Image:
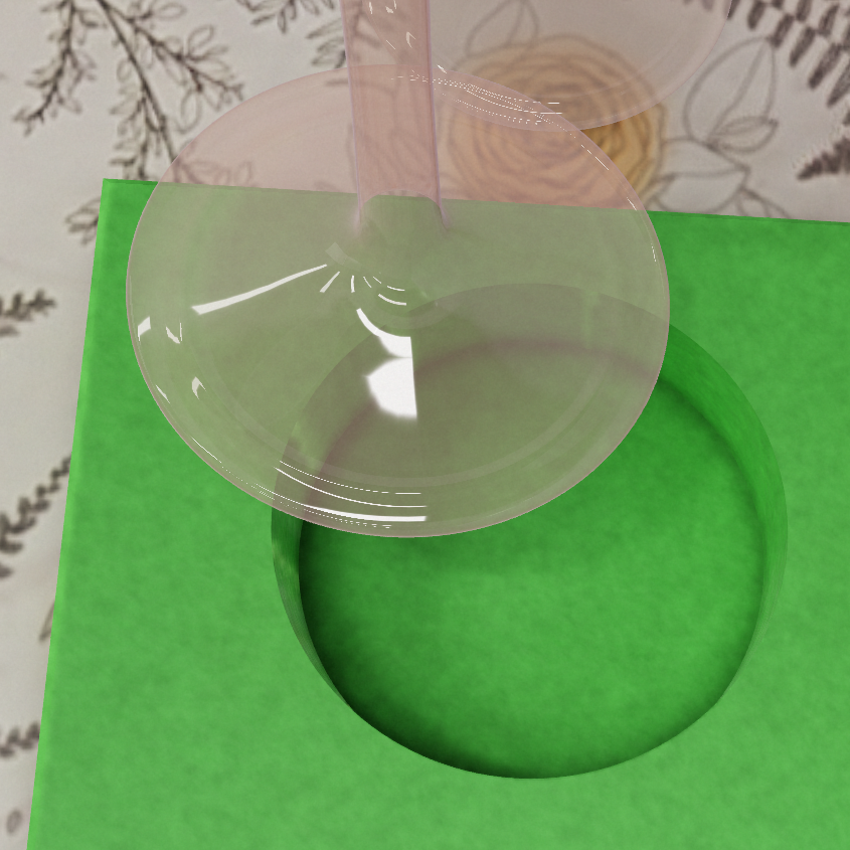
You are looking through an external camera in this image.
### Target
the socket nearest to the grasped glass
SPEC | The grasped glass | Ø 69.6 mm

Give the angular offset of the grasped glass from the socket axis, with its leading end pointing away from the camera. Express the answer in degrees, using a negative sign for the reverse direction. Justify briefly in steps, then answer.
If it were straight, the grasped glass would be seen about 27° from end-on
It's seen about 32° from end-on
Its back end leans 32 - 27 = 5° farther from the camera, so its leading end points closer to the camera
Answer: -5
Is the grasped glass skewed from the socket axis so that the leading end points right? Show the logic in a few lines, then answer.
Leading end at (406, 294)
30 mm back along its center line: (395, 142)
If it were straight, that would be at (377, 166)
The difference has a component of 20.7 px right
At about 9.28 px/mm, that's 20.7 / 9.28 = 2.2 mm
Its back end leans asin(2.2 / 30) = 4° that way, so its leading end points left
Answer: no
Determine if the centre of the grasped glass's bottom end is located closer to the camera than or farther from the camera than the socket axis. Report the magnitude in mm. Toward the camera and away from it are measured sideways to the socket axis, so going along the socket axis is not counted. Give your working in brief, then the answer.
Leading end at (406, 294), socket at (533, 521)
Gap along the axis ≈ 12.3 mm
Pushed straight in, it lands at (416, 335)
Its miss has a component of 198.8 px farther from the camera
Scale that way ≈ 6.79 px/mm
Offset = 198.8 / 6.79 = 29.3 mm
Answer: 29.3 mm farther
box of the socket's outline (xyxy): [271, 283, 787, 778]
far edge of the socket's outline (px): (497, 284)
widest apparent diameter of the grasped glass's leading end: 538 px
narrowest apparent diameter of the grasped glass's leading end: 462 px
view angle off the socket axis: 17°
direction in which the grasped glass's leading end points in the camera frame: [-0.14, 0.29, 0.95]
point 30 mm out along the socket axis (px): (531, 445)
